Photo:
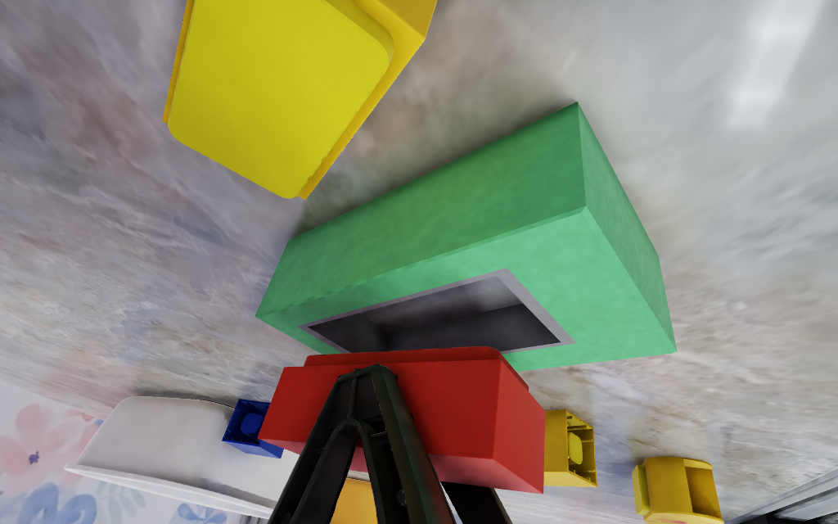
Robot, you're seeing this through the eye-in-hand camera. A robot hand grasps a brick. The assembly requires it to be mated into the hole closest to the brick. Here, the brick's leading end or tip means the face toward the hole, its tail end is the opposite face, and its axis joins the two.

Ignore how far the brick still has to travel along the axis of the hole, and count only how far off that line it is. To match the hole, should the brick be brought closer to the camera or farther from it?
Closer

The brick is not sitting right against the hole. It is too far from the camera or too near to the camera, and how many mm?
Too far from the camera, by 4.2 mm.

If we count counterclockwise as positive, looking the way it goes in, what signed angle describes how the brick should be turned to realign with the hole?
9°

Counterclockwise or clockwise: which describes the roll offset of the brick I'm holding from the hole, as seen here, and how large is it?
Clockwise, 9°.

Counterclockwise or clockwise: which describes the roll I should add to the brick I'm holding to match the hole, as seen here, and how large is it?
Counterclockwise, 9°.

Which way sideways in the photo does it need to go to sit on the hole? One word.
right

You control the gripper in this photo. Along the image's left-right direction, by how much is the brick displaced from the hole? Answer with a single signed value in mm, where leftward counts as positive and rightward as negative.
+1.6 mm

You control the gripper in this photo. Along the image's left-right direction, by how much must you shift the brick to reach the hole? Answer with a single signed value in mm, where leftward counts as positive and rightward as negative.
-1.6 mm
